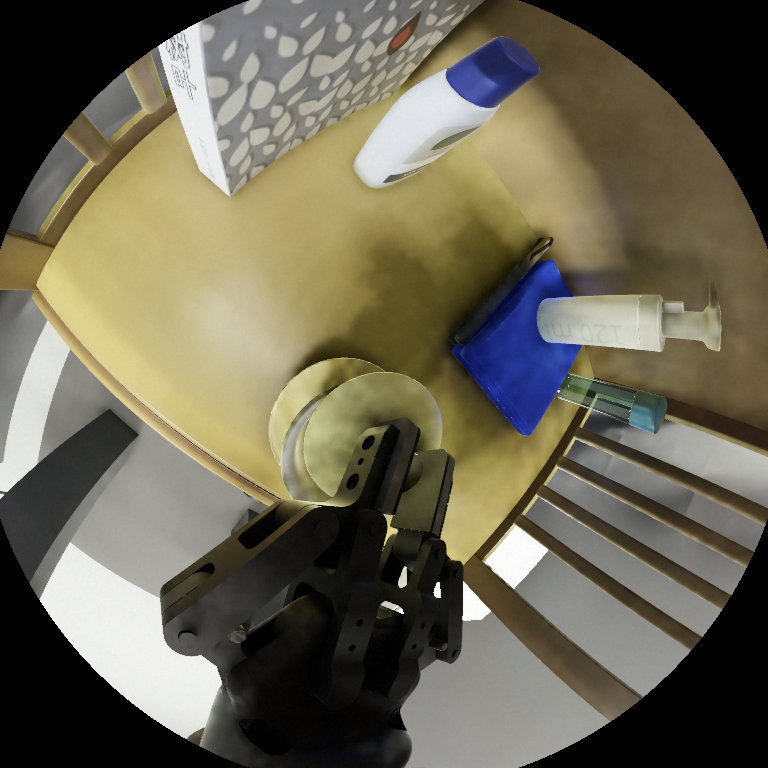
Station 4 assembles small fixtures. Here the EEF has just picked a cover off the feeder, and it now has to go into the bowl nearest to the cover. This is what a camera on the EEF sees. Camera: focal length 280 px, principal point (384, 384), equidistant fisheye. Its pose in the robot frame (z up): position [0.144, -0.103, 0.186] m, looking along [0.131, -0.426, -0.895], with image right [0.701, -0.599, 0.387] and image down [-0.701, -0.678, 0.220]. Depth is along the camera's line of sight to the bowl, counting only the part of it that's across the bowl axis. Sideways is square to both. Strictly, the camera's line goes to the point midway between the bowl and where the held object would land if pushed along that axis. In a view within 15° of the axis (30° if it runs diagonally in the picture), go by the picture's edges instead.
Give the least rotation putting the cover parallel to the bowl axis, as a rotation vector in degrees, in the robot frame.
[0, 2, 0]
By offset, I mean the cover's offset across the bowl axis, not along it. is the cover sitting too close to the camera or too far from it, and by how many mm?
too close to the camera, 6.7 mm
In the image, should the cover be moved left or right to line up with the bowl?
Left
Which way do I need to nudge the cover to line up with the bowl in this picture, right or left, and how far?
Left, 10.6 mm
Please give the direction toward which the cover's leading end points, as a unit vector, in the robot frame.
[0.04, 0.00, -1.00]
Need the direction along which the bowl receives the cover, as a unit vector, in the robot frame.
[0.00, 0.00, -1.00]
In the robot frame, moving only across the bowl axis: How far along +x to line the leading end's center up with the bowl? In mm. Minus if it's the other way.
-11.4
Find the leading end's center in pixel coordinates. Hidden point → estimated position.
(377, 444)
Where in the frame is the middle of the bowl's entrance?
(364, 459)
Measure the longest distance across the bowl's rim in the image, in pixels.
152 px
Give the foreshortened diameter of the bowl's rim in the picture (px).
127 px
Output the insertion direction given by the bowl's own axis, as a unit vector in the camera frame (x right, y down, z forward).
[-0.39, -0.22, 0.90]
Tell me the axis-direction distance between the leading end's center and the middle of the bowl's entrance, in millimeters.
6.6 mm
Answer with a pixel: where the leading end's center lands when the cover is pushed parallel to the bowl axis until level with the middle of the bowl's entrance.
(373, 439)
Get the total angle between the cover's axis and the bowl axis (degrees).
2 degrees
